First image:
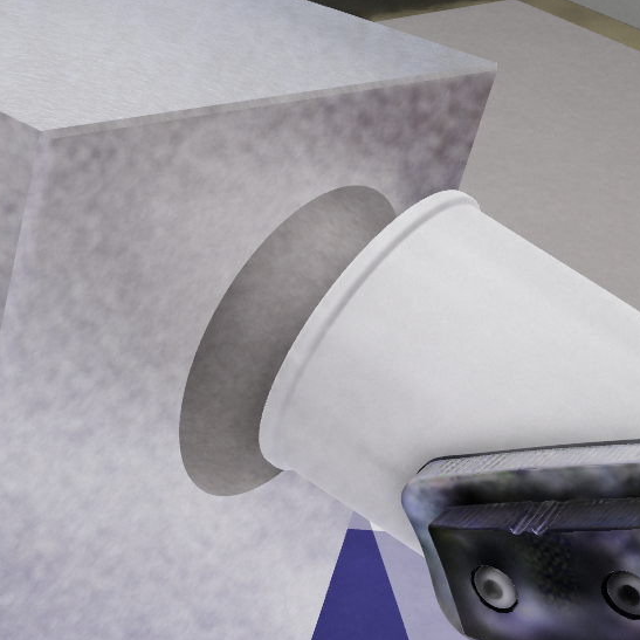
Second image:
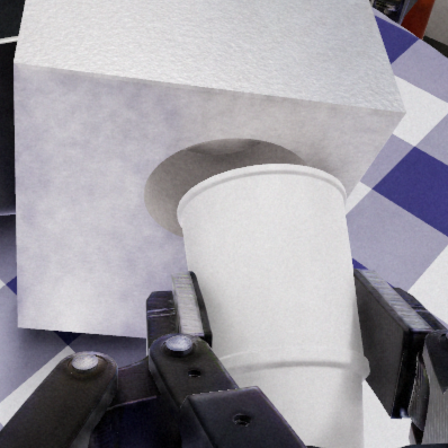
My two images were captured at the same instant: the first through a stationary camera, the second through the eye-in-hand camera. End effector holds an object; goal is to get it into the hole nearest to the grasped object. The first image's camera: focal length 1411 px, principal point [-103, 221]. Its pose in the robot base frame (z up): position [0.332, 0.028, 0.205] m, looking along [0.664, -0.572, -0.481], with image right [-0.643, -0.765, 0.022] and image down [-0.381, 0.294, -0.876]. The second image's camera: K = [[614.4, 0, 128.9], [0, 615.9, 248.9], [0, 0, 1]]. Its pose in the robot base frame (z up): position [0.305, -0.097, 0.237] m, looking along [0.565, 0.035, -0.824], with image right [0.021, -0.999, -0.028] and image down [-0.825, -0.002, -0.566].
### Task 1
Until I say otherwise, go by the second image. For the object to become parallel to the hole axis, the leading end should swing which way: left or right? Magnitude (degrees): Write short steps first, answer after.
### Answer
Leading end at [259, 206]
50 mm back along its center line: [282, 385]
If it were straight, that would be at [280, 375]
The difference has a component of 1.0 px right
At about 4.29 px/mm, that's 1.0 / 4.29 = 0.2 mm
Its rear end leans asin(0.2 / 50) = 0° that way
Final answer: 0 deg
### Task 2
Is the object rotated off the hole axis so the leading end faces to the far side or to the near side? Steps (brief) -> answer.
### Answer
If it were straight, the object would be seen about 52° from end-on
It's seen about 62° from end-on
Its rear end leans 62 - 52 = 10° to the far side, so its leading end points to the near side
Final answer: Near side
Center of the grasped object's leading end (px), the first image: [366, 328]
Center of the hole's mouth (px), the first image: [296, 344]
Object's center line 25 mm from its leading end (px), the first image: [532, 437]
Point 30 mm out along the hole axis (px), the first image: [500, 451]
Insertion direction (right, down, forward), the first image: [-0.64, -0.38, 0.66]
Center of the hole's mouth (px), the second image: [228, 196]
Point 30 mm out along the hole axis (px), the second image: [236, 286]
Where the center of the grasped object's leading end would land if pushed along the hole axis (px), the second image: [257, 192]
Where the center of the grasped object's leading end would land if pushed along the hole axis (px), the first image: [334, 312]
